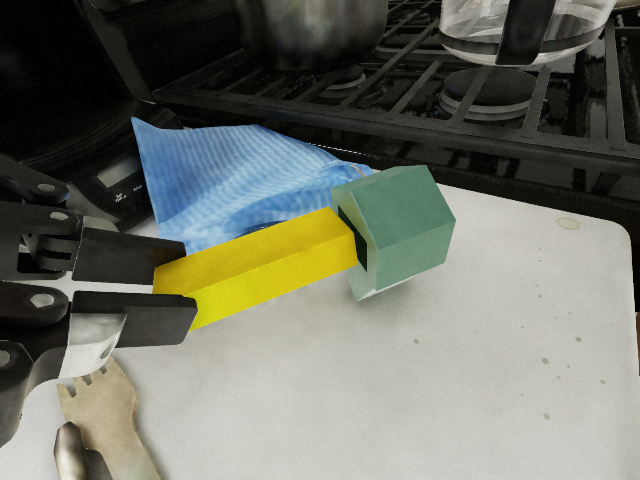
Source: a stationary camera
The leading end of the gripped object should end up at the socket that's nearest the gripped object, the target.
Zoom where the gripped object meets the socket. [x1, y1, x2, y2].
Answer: [110, 60, 420, 370]
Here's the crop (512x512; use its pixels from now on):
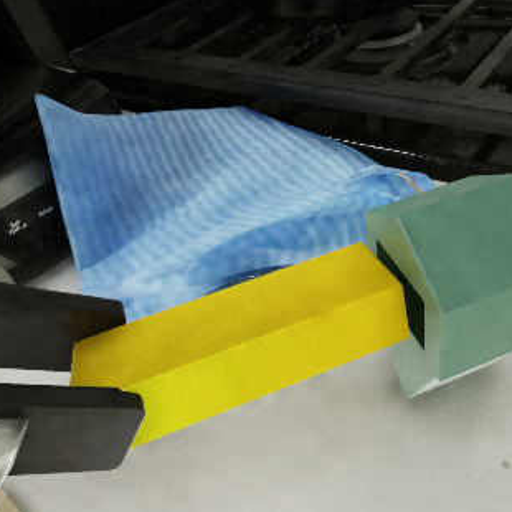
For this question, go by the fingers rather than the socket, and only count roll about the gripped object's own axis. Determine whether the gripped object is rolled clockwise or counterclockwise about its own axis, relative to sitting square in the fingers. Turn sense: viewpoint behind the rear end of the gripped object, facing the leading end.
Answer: counterclockwise
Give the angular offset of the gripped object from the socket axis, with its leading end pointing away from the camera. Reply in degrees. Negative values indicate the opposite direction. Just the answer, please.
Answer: 0.0
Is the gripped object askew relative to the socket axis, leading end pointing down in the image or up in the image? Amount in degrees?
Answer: 0.2 degrees up
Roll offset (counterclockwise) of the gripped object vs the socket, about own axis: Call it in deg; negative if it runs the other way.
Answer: 10.8
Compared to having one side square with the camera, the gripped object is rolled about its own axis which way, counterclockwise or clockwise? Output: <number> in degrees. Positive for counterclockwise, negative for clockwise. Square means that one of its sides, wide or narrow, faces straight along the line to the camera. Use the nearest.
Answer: -35.7
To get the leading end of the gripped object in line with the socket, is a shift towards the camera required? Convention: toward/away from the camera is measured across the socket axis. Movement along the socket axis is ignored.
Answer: yes
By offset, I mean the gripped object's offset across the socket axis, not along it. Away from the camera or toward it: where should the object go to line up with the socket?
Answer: Toward it
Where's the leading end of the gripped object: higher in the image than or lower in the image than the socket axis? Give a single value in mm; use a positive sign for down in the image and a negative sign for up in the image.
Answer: -3
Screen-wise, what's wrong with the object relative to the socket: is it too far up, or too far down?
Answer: It's too far up on the screen.
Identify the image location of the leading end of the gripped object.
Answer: (385, 287)
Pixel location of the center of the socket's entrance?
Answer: (399, 293)
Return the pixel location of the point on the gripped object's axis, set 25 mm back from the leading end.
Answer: (302, 318)
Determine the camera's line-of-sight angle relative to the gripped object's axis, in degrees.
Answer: 74.1
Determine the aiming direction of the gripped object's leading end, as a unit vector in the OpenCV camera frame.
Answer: [0.92, -0.34, 0.20]
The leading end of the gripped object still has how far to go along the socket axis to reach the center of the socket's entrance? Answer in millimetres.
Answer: 2 mm
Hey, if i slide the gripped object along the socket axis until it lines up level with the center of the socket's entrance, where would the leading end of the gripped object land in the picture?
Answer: (392, 284)
